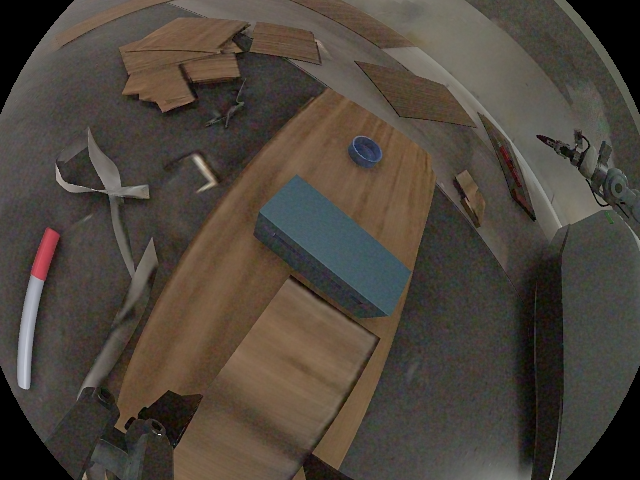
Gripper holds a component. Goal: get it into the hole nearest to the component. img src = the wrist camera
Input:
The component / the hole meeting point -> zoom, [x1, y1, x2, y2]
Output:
[150, 100, 530, 480]
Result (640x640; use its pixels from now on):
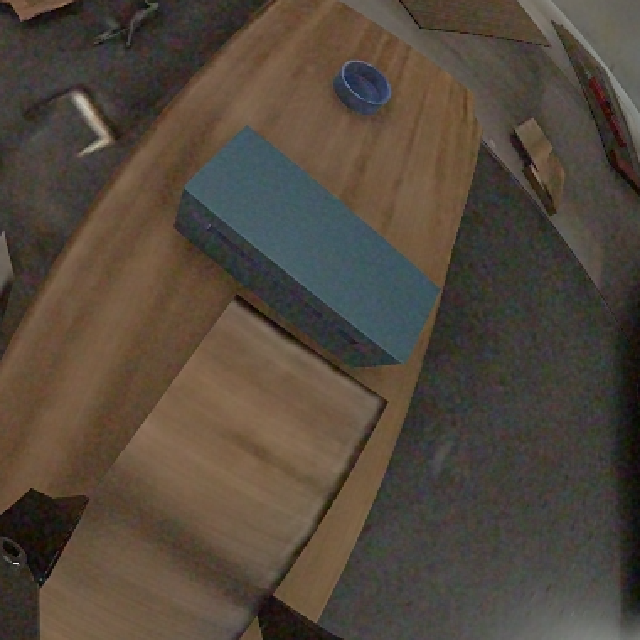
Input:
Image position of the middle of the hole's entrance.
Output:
(284, 288)
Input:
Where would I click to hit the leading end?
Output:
(315, 352)
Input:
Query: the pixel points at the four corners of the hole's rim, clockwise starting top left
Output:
(209, 224), (359, 343), (352, 344), (207, 229)
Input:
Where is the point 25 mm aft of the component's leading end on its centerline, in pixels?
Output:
(273, 418)
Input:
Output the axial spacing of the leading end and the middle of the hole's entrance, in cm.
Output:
1.27
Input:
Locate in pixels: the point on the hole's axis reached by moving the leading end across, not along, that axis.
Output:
(262, 317)
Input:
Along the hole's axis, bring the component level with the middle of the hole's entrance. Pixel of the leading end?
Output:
(334, 321)
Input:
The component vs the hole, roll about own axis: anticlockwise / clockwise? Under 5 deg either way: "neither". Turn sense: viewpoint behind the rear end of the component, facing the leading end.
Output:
neither
